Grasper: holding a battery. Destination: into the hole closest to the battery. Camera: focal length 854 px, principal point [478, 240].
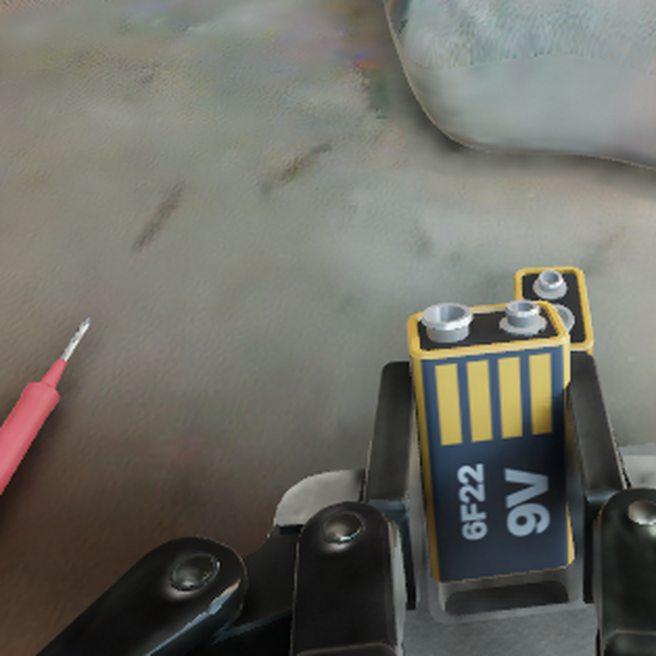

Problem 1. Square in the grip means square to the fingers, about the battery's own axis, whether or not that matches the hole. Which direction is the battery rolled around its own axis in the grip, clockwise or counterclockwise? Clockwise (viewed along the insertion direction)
counterclockwise

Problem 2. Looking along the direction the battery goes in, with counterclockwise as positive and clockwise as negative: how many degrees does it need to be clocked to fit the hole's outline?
-2°

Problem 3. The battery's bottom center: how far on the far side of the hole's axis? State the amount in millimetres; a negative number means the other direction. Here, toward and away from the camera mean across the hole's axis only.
-0.2

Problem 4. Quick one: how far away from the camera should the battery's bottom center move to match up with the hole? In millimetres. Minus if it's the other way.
0.2

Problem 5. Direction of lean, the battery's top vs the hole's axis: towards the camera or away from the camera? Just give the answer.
away

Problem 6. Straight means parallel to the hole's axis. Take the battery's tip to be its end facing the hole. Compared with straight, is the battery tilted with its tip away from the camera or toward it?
It's tilted with its tip toward the camera.

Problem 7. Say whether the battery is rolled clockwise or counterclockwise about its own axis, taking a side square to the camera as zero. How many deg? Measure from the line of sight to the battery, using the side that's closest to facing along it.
6° counterclockwise

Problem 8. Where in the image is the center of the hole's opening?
[508, 562]

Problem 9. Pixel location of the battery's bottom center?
[498, 545]

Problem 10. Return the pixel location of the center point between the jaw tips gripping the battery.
[490, 399]

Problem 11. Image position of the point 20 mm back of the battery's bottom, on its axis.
[492, 453]

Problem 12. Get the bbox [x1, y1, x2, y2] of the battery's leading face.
[424, 508, 577, 587]

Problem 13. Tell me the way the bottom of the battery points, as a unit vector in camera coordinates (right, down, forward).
[0.05, 0.94, 0.34]

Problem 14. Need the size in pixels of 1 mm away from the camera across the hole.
5.0

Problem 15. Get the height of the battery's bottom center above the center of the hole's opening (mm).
7.0

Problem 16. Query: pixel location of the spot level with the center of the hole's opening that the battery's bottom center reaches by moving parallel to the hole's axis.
[498, 563]

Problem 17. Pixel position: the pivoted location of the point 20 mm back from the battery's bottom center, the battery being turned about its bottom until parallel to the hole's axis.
[495, 488]
